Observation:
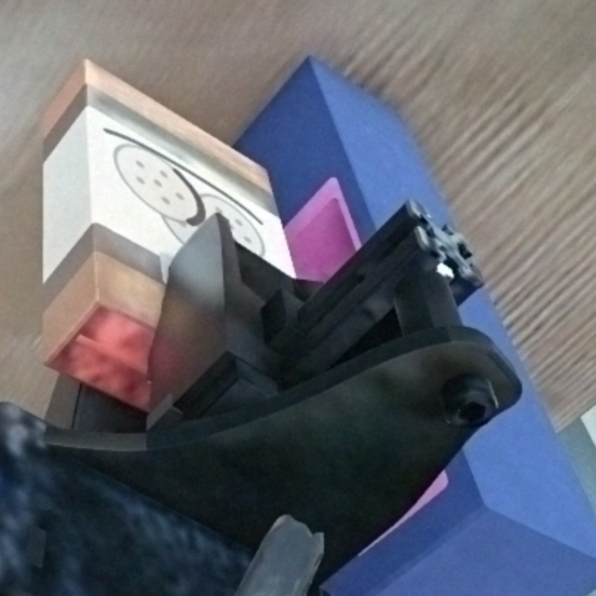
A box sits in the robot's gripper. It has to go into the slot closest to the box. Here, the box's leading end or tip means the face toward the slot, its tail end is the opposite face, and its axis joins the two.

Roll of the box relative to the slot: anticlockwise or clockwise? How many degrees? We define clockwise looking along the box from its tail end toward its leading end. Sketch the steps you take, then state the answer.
Across its leading end, its midline runs from [245, 328] to [297, 274]
Matched to the slot, that would run from [245, 328] to [297, 275]
So it's rolled about 0°
Answer: 0°
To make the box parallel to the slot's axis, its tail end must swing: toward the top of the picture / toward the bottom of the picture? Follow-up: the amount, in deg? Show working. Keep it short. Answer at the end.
Leading end at [271, 302]
30 mm back along its center line: [143, 232]
If it were straight, that would be at [142, 234]
The difference has a component of 2.6 px toward the top of the picture
At about 5.6 px/mm, that's 2.6 / 5.6 = 0.5 mm
Its tail end leans asin(0.5 / 30) = 1° that way, so its leading end points toward the bottom of the picture
Answer: down, 1°
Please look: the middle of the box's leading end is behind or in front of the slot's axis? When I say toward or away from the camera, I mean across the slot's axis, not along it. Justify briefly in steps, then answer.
Leading end at [271, 302], slot at [344, 340]
Gap along the axis ≈ 20.8 mm
Pushed straight in, it lands at [350, 343]
Its miss has a component of 6.7 px toward the viewer
Scale that way ≈ 2.89 px/mm
Offset = 6.7 / 2.89 = 2.3 mm
Answer: in front
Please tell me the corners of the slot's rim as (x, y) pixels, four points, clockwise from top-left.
[336, 194], [432, 460], [354, 524], [280, 253]
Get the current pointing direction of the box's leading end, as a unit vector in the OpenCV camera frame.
[0.80, 0.40, 0.44]
